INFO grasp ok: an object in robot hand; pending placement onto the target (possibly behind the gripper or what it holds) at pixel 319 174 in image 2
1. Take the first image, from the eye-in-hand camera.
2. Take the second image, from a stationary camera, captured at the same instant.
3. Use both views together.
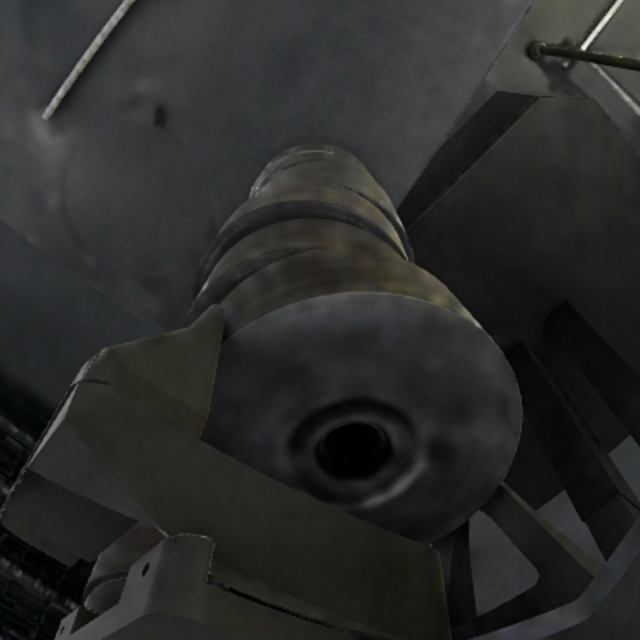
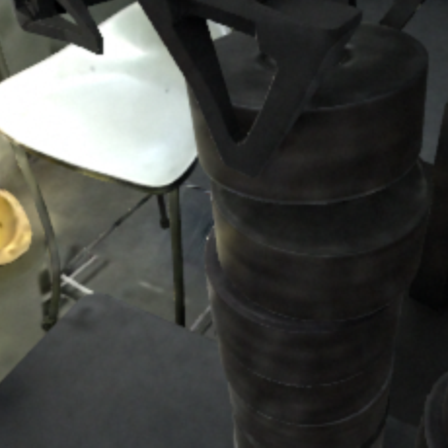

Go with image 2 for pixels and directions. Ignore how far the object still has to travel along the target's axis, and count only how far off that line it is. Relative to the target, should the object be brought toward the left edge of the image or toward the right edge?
It should be brought toward the right edge.

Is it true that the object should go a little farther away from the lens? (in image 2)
No

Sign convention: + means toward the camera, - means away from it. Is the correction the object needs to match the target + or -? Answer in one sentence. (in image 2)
The correction is +.

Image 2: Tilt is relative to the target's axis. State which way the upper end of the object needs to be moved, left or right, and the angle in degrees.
Right, 3 degrees

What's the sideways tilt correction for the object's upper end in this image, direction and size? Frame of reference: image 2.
Right, 3°

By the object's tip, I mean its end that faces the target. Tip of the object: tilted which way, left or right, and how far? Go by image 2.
3° to the right

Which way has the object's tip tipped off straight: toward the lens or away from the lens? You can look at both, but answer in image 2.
Toward the lens, by 5°.

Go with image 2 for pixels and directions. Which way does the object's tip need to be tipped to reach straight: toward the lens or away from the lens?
Away from the lens, by 5°.
